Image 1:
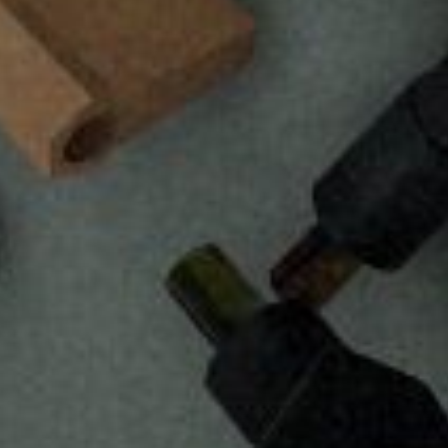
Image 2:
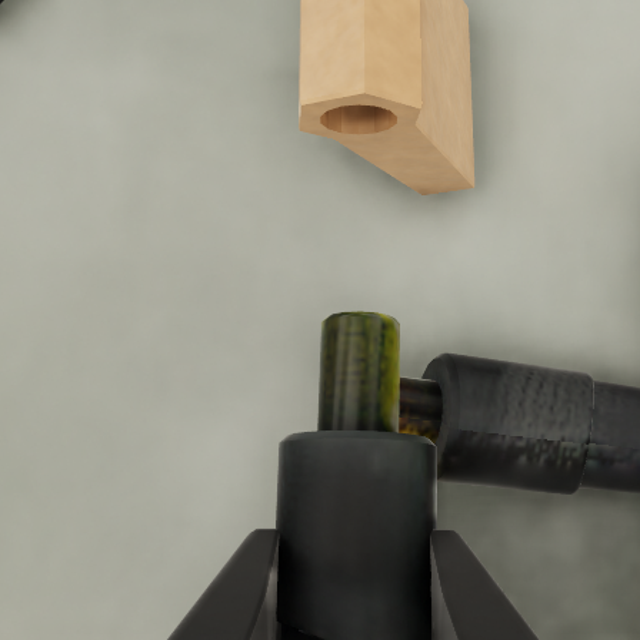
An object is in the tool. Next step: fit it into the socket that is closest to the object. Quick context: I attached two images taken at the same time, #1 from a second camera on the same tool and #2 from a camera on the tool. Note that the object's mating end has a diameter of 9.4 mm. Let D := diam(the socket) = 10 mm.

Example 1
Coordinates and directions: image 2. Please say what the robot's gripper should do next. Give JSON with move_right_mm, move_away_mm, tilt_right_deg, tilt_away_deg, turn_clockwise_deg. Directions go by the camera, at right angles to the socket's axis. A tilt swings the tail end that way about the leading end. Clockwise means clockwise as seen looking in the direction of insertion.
{"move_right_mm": -0.1, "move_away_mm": 3.2, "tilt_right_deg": 2, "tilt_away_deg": 2, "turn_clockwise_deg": 0}
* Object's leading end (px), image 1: (190, 265)
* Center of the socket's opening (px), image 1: (91, 138)
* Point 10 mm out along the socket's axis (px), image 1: (132, 182)
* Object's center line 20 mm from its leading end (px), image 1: (281, 374)
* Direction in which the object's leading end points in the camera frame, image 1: [-0.62, -0.66, 0.42]
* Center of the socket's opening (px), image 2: (358, 120)
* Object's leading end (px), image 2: (360, 319)
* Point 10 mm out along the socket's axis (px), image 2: (359, 194)
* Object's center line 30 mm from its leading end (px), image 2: (354, 589)
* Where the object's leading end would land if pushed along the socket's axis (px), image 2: (359, 110)
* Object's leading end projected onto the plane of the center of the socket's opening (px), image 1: (75, 140)
